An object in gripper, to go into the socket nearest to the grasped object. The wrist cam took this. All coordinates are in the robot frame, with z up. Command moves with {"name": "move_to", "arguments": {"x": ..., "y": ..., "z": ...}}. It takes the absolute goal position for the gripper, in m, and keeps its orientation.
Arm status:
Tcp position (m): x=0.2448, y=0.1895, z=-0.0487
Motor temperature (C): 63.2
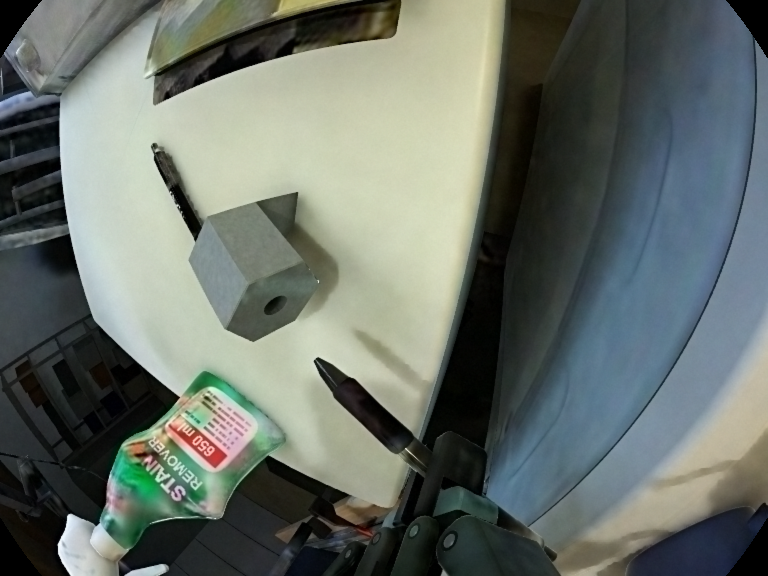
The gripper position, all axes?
x=0.2448, y=0.1895, z=-0.0487
